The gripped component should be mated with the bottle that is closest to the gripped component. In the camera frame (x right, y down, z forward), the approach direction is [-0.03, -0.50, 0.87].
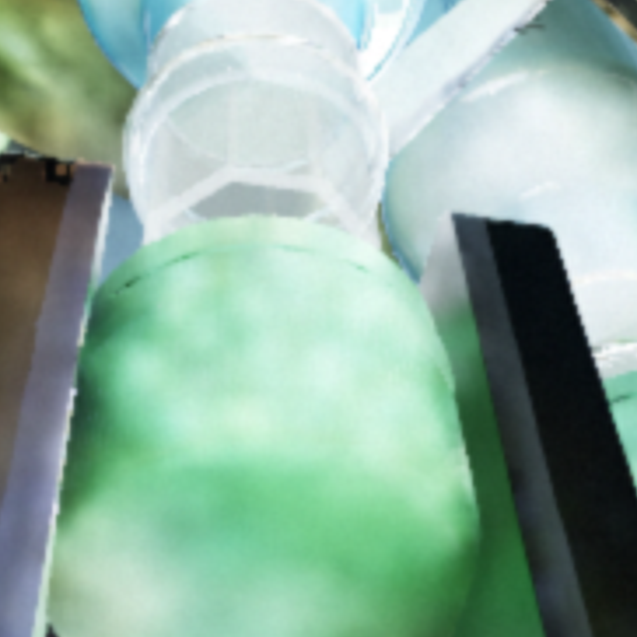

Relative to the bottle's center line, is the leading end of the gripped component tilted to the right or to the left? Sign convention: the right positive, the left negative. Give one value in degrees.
0
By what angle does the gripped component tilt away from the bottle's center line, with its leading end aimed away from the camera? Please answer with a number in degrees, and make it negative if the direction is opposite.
0
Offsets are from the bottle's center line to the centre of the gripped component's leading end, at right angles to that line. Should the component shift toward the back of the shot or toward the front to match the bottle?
Toward the back
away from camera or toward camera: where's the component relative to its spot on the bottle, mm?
toward camera, 4.3 mm
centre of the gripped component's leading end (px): (256, 362)
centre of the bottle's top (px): (257, 269)
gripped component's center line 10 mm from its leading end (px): (258, 473)
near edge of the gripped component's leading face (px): (254, 212)
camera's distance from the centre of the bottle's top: 9.6 cm
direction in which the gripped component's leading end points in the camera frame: [-0.03, -0.50, 0.86]
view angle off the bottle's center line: 37°
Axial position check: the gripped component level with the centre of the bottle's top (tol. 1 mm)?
no
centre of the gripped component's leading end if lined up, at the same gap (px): (258, 409)
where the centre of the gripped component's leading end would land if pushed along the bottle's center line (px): (255, 226)
